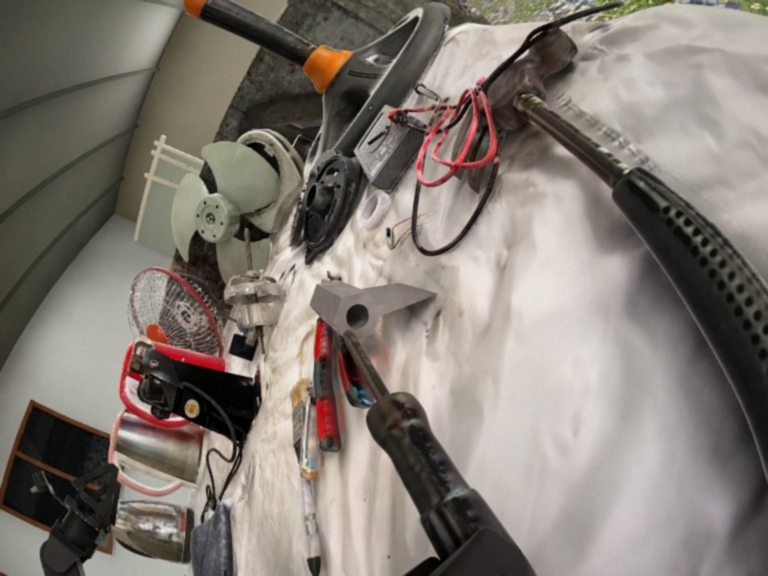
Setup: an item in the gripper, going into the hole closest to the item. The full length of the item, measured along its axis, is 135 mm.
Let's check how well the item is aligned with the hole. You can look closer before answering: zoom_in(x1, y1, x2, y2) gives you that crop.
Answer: zoom_in(300, 300, 400, 400)
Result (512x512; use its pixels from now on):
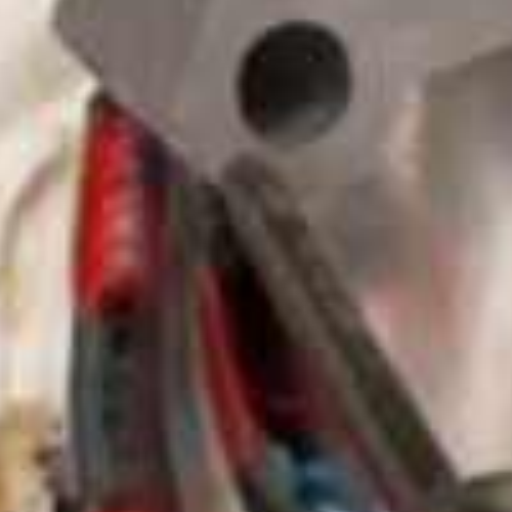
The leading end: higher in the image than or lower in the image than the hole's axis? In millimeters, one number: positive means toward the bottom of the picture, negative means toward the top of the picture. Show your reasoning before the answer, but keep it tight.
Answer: Leading end at (233, 157), hole at (295, 85)
Gap along the axis ≈ 5.1 mm
Pushed straight in, it lands at (215, 143)
Its miss has a component of 48.4 px toward the bottom of the picture
Scale that way ≈ 10.13 px/mm
Offset = 48.4 / 10.13 = 4.8 mm
So: 4.8
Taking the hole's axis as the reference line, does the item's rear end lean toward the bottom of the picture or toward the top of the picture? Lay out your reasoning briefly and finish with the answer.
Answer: Leading end at (233, 157)
30 mm back along its center line: (353, 377)
If it were straight, that would be at (371, 260)
The difference has a component of 122.7 px toward the bottom of the picture
At about 11.8 px/mm, that's 122.7 / 11.8 = 10.4 mm
Its rear end leans asin(10.4 / 30) = 20° that way, so its leading end points toward the top of the picture
So: down
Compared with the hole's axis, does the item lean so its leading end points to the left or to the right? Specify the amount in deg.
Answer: right, 2 deg
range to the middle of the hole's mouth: 16.4 cm
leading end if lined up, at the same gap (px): (316, 97)
